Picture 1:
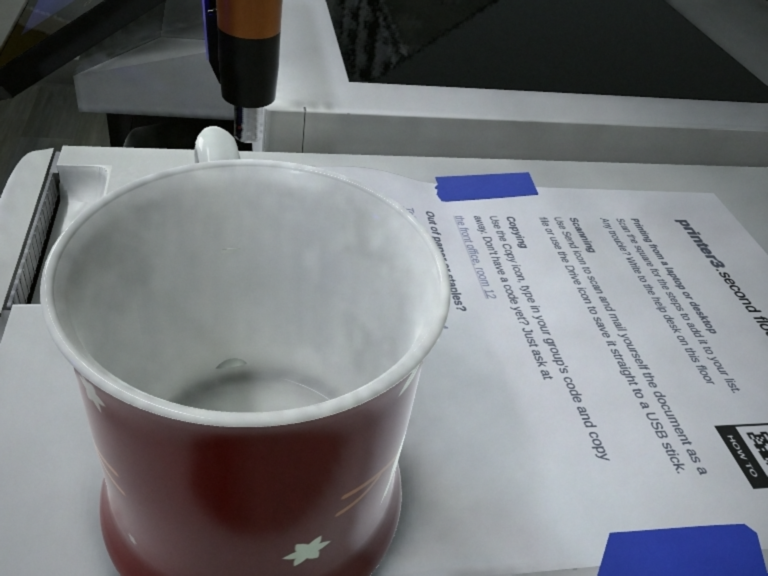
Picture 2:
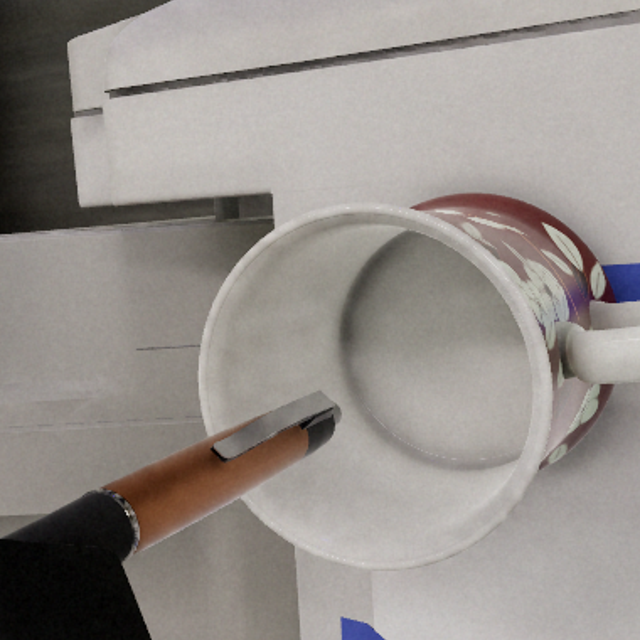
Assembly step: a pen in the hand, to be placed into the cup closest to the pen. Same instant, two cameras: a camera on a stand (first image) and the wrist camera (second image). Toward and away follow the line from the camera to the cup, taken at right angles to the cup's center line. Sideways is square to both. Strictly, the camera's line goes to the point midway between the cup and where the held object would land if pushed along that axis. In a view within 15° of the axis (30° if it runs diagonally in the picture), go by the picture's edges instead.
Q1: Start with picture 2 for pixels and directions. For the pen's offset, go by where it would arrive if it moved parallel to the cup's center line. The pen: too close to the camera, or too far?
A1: Too close
